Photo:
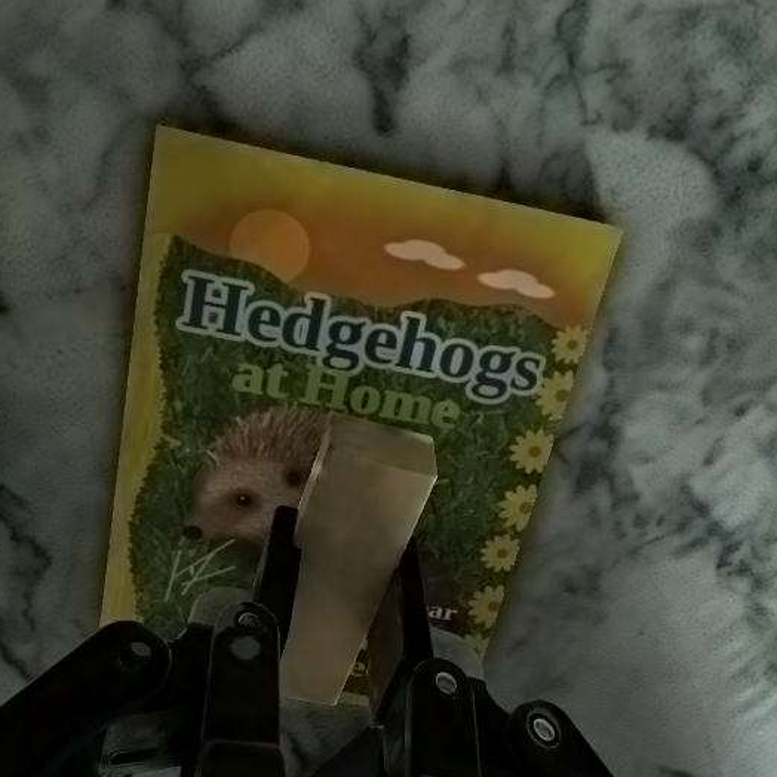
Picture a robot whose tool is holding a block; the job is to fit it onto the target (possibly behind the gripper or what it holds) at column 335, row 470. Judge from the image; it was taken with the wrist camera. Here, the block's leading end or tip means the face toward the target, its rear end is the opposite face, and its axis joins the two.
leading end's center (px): [336, 541]
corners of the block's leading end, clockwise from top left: [333, 407], [433, 435], [338, 654], [250, 635]
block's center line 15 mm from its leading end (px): [332, 589]
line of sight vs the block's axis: 43°
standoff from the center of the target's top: 36 mm
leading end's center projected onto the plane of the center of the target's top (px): [342, 463]
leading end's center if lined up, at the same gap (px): [327, 550]
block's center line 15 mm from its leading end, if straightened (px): [333, 585]
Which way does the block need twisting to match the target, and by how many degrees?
Counterclockwise, 7°
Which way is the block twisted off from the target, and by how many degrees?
Clockwise, 7°
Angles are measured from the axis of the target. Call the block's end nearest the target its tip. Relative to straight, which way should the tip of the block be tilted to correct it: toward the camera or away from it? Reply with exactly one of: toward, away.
away
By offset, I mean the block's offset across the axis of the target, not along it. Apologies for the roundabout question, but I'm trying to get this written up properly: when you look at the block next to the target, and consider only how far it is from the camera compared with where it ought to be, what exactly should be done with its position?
Move it farther from the camera
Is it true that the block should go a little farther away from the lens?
Yes
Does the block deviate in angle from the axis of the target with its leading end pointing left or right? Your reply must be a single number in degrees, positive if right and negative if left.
0
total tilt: 4°
